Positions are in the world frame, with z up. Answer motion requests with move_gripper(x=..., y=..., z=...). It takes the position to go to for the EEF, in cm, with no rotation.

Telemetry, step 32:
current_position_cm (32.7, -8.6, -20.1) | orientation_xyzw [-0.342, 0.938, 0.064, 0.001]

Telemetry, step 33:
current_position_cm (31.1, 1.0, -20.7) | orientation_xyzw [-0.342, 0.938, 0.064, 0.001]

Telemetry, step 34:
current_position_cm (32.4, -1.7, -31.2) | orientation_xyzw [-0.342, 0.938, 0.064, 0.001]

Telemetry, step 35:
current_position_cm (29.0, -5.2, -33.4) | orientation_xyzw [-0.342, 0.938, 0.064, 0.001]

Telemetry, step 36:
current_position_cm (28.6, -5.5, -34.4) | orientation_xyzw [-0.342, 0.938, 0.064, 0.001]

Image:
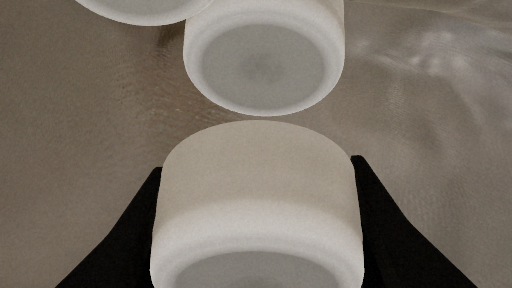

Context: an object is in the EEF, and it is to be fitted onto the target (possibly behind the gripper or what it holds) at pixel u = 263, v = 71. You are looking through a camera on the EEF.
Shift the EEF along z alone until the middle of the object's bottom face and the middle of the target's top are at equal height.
move_gripper(x=28.6, y=-5.5, z=-38.6)
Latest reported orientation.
[-0.342, 0.938, 0.064, 0.001]
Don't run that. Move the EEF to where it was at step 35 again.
move_gripper(x=29.0, y=-5.2, z=-33.4)
